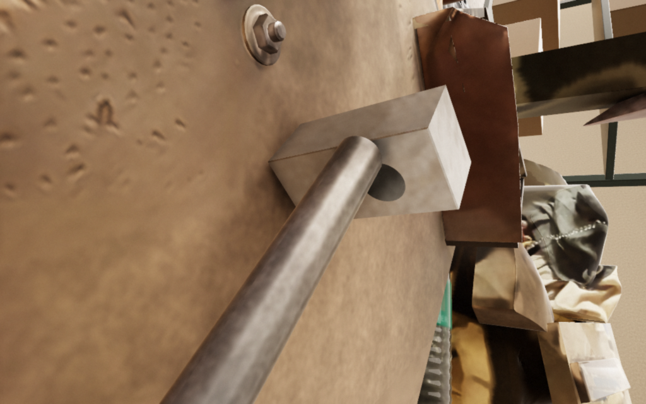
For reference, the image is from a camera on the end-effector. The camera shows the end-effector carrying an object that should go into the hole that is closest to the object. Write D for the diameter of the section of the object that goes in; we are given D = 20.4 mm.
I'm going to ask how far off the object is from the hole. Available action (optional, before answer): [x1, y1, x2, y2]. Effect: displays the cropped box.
[260, 60, 480, 280]
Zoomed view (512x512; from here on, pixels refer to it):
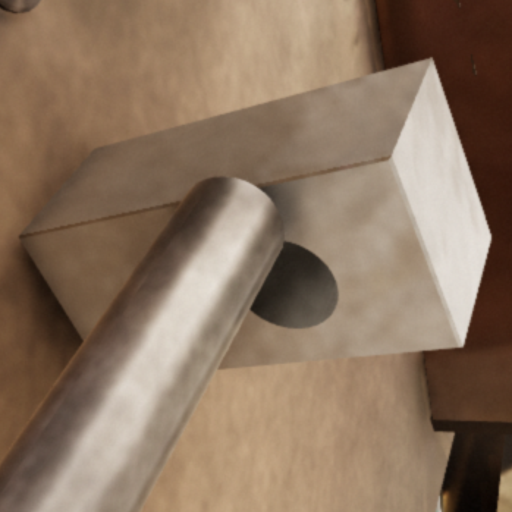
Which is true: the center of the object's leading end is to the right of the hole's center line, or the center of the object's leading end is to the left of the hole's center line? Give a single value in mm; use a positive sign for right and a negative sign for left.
-13.8
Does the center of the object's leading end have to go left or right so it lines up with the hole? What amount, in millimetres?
13.8 mm right
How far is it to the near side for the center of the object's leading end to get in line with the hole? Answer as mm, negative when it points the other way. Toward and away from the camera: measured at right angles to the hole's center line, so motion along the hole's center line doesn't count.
-9.0
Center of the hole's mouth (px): (284, 285)
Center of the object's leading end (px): (233, 222)
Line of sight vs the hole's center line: 43 degrees
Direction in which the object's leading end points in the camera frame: [0.40, -0.63, 0.67]
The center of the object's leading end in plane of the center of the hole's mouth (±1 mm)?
Yes
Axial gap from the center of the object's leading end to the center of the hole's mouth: 0.8 mm
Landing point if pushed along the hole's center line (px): (235, 219)
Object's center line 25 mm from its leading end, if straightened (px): (184, 308)
